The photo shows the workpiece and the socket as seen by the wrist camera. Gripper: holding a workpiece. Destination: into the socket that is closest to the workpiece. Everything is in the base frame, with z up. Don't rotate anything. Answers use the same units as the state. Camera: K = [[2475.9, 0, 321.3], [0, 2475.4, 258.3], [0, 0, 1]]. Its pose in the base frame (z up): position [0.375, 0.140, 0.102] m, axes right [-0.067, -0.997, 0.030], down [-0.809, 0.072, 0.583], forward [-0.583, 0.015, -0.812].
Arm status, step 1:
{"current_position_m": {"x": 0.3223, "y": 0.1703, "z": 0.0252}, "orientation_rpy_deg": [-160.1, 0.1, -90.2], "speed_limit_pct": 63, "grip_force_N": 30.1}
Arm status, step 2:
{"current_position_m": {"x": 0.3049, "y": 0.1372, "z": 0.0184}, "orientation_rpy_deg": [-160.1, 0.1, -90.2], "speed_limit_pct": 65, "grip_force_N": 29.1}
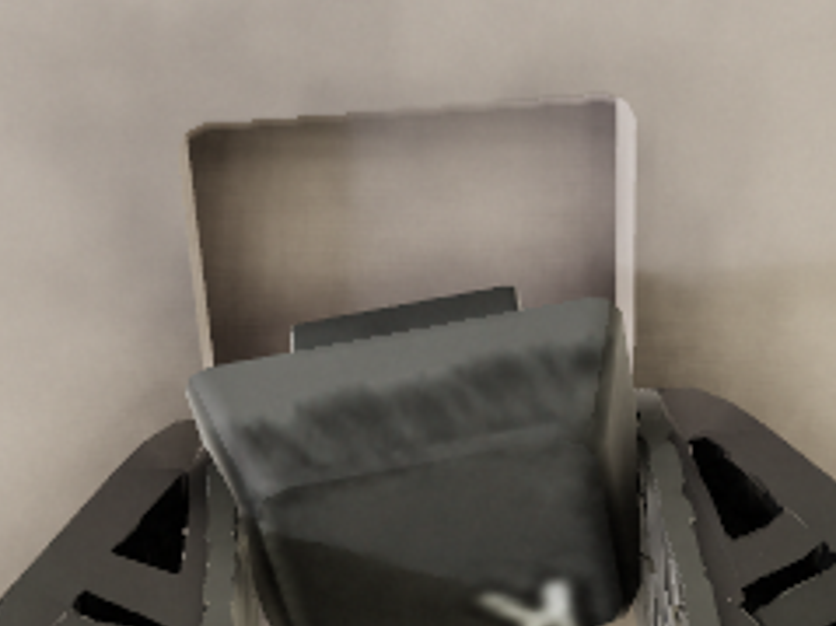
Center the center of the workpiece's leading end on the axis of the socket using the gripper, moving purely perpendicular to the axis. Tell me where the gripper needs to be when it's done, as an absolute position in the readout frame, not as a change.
{"x": 0.3069, "y": 0.1371, "z": 0.0184}

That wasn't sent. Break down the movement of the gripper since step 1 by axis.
{"x": -0.0174, "y": -0.0331, "z": -0.0068}

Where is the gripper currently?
{"x": 0.3049, "y": 0.1372, "z": 0.0184}
